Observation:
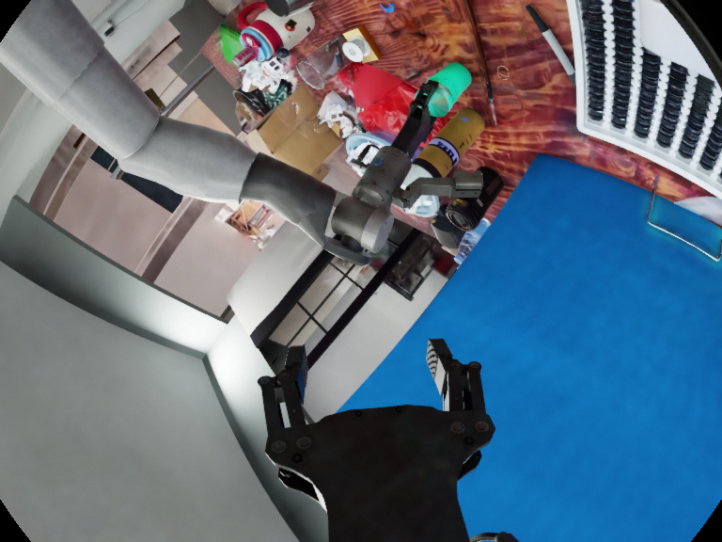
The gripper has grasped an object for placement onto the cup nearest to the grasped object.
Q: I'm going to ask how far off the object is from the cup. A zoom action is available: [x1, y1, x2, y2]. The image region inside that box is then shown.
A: [390, 40, 490, 140]
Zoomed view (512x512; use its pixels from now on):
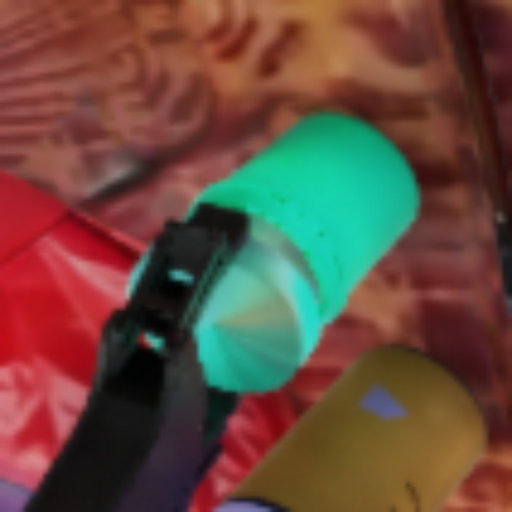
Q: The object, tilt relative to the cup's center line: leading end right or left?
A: left
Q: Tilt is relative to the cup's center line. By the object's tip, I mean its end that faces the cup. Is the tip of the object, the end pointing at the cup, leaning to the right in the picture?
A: No
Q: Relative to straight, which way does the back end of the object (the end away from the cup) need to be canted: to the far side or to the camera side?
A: Far side
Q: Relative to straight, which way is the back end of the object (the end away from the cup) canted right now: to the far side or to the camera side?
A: Camera side
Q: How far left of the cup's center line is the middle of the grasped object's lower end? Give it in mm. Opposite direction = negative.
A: -1.6
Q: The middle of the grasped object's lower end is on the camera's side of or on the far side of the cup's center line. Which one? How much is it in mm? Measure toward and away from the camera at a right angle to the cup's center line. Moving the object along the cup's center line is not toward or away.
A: Unclear from this view: somewhere between 8.0 mm to the camera's side and 4.0 mm to the far side. I'd look again from closer, or from another side.
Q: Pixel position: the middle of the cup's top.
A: (252, 270)
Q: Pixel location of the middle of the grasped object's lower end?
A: (231, 297)
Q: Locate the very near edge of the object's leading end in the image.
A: (277, 251)
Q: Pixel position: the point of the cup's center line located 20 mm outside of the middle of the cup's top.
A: (221, 300)
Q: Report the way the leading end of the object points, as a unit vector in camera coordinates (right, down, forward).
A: [0.51, -0.85, 0.11]
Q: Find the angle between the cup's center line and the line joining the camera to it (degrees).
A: 50
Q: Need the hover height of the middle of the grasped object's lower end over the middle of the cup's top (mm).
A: 14.2
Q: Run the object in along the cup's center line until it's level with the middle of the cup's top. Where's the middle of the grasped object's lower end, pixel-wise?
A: (252, 276)
